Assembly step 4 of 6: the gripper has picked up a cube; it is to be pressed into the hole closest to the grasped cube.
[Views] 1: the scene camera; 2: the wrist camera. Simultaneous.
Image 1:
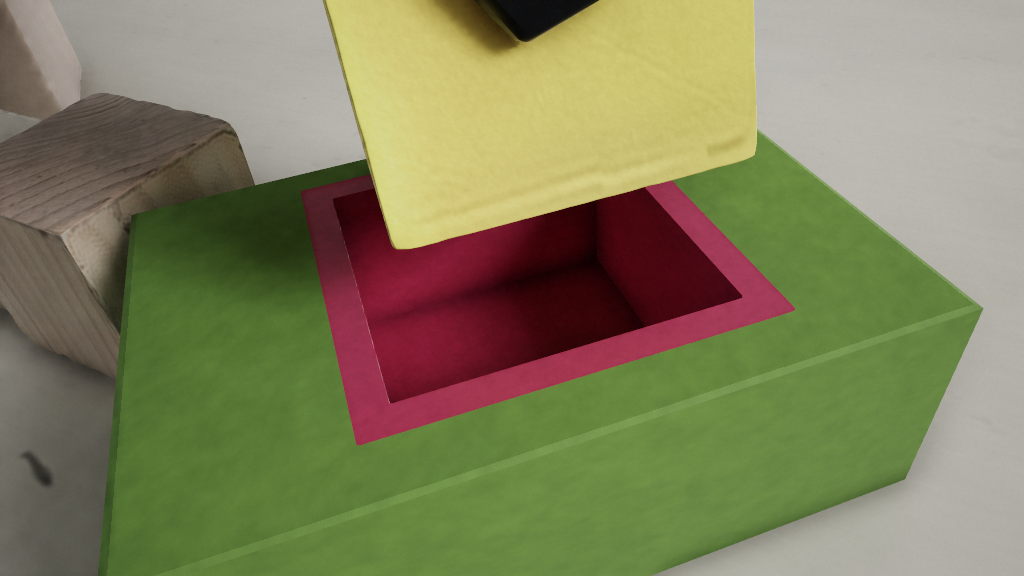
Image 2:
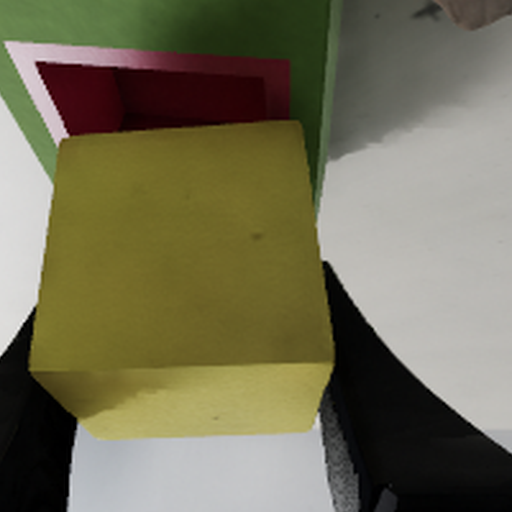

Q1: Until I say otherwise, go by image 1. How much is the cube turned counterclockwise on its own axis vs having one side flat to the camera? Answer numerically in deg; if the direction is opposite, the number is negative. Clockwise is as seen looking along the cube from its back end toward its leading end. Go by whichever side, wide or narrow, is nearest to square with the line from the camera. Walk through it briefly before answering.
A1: Across its leading end, its midline runs from x=376, y=195 to x=675, y=118
Square to the camera, that would run from x=377, y=183 to x=687, y=127
So it's rolled about 13° counterclockwise
Answer: +13

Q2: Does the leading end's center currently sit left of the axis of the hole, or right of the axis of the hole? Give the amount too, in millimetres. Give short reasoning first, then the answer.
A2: Leading end at x=530, y=156, hole at x=513, y=242
Gap along the axis ≈ 11.6 mm
Pushed straight in, it lands at x=534, y=206
Its miss has a component of 23.2 px right
Scale that way ≈ 5.16 px/mm
Offset = 23.2 / 5.16 = 4.5 mm
Answer: 4.5 mm right

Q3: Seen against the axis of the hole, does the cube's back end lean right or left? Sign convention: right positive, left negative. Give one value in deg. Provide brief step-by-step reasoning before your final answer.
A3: Leading end at x=530, y=156
20 mm back along its center line: x=511, y=48
If it were straight, that would be at x=523, y=54
The difference has a component of 10.6 px left
At about 5.74 px/mm, that's 10.6 / 5.74 = 1.8 mm
Its back end leans asin(1.8 / 20) = 5° that way, so its leading end points right
Answer: -5

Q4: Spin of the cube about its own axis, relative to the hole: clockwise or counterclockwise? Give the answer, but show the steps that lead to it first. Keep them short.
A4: Across its leading end, its midline runs from x=376, y=195 to x=675, y=118
Matched to the hole, that would run from x=377, y=197 to x=672, y=117
So it's rolled about 2° clockwise
Answer: Clockwise

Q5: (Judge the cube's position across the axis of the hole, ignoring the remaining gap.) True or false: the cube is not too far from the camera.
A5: False

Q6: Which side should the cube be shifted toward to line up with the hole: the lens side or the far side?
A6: the lens side

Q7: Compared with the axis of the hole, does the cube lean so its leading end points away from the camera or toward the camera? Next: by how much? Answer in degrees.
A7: 14° toward

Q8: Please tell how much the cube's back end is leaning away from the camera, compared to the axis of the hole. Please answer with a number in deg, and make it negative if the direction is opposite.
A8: +14
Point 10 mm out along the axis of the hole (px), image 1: x=509, y=198
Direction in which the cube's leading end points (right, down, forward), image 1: [0.18, 0.87, 0.45]
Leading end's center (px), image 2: x=188, y=197
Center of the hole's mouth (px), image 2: x=163, y=145
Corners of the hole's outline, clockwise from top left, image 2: x=31, y=60, x=264, y=77, x=270, y=214, x=95, y=191
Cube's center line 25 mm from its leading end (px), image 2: x=189, y=274
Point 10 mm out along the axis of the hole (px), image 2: x=154, y=173
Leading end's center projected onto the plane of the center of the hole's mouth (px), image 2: x=198, y=164
